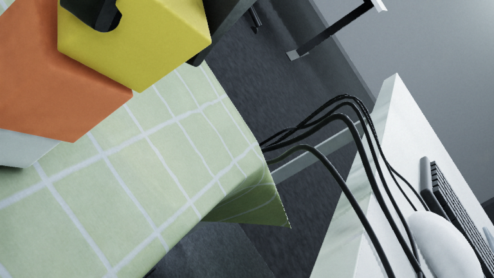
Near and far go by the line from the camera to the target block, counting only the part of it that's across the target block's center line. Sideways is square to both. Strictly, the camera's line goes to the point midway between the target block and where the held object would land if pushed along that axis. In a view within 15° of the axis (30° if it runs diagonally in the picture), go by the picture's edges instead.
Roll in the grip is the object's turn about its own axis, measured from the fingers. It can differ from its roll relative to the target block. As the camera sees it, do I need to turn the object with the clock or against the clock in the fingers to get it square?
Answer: against

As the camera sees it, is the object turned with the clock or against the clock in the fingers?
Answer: with

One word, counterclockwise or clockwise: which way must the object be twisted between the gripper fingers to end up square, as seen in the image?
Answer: counterclockwise

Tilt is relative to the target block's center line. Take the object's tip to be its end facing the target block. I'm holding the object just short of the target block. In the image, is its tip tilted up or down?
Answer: Up

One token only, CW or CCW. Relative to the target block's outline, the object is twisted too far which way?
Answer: CW

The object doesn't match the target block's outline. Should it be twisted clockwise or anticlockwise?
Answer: anticlockwise

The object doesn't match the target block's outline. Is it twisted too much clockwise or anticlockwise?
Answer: clockwise

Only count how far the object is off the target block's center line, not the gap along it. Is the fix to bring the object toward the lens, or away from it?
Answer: Toward the lens, 5.7 mm.
